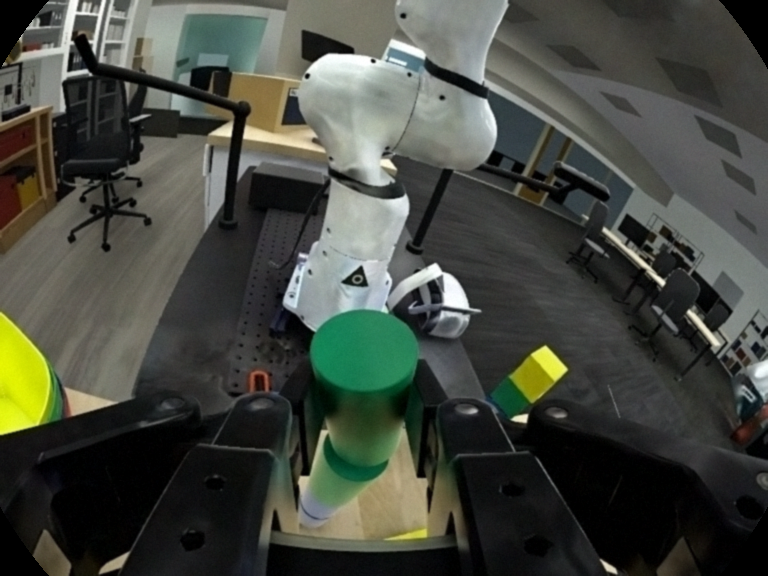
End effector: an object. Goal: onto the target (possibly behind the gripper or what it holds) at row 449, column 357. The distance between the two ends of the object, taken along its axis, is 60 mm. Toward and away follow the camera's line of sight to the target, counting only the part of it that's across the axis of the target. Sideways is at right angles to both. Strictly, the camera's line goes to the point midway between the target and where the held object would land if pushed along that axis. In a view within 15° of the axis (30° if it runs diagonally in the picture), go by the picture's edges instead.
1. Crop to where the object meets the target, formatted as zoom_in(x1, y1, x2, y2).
zoom_in(290, 310, 510, 530)
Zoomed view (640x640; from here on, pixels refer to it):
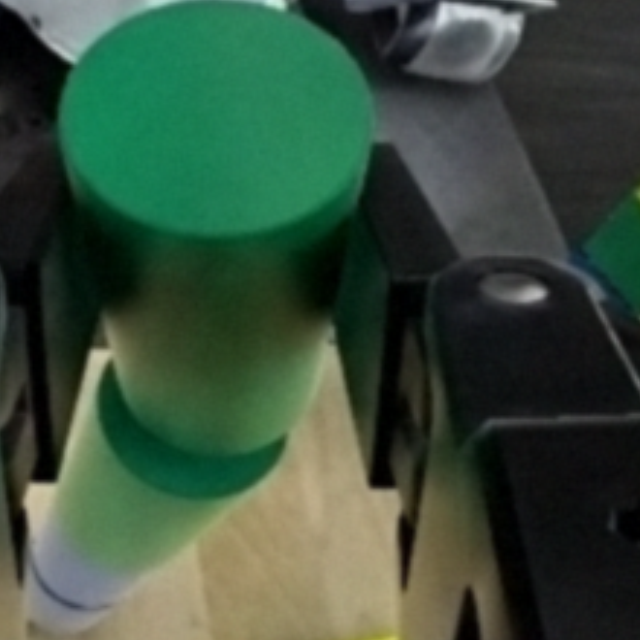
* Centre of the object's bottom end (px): (218, 363)
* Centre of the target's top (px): (196, 407)
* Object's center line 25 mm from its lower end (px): (217, 283)
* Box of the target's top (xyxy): [98, 322, 290, 498]
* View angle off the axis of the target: 26 degrees
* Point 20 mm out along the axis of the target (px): (233, 352)
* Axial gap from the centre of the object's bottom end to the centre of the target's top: 6.4 mm
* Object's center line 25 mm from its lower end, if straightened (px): (272, 282)
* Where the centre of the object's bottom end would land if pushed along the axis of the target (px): (207, 380)

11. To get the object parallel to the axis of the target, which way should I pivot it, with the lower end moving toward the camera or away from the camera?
Toward

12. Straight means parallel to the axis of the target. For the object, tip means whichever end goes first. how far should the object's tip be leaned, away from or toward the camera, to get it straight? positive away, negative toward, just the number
-9°

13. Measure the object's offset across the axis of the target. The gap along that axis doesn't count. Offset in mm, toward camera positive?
-5.0 mm

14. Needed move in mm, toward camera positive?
5.0 mm
